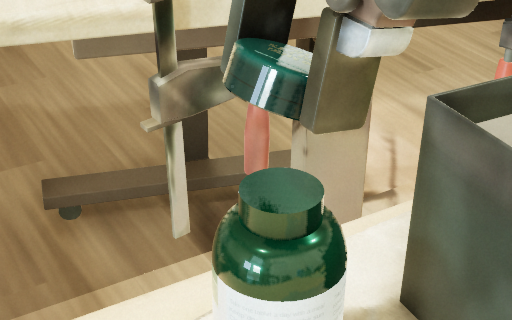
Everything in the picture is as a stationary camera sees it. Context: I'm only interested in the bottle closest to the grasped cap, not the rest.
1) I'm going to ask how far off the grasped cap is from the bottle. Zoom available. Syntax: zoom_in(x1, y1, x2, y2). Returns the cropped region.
zoom_in(160, 40, 440, 320)
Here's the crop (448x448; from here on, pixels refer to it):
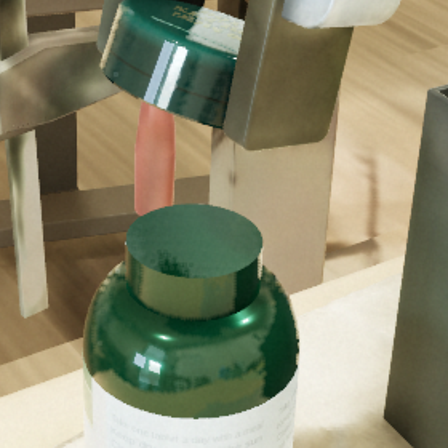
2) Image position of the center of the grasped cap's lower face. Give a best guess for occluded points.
(194, 95)
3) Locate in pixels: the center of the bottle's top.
(194, 239)
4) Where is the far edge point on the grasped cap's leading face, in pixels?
(190, 69)
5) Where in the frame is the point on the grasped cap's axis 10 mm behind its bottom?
(209, 48)
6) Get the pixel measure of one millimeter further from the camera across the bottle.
2.4
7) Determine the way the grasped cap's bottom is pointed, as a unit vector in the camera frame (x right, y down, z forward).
[-0.30, 0.90, 0.32]
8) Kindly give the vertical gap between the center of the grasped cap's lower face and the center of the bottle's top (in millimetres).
39.6
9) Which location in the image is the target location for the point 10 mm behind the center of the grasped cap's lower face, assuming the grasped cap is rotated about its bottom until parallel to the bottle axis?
(195, 49)
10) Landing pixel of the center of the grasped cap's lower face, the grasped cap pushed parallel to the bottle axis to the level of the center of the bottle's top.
(189, 259)
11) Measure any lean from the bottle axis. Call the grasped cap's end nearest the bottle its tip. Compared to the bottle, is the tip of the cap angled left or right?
Left.
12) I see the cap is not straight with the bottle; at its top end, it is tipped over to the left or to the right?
It is tipped to the right.
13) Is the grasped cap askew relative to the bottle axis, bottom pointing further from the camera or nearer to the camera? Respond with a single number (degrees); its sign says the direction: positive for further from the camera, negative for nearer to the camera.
-12
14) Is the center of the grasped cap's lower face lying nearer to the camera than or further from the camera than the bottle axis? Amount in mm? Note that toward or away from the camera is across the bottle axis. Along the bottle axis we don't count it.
8.1 mm nearer
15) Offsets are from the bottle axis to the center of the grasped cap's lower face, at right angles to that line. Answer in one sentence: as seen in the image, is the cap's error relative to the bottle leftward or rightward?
Its error is leftward.
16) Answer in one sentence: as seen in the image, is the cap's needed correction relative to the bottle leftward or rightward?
Its needed correction is rightward.
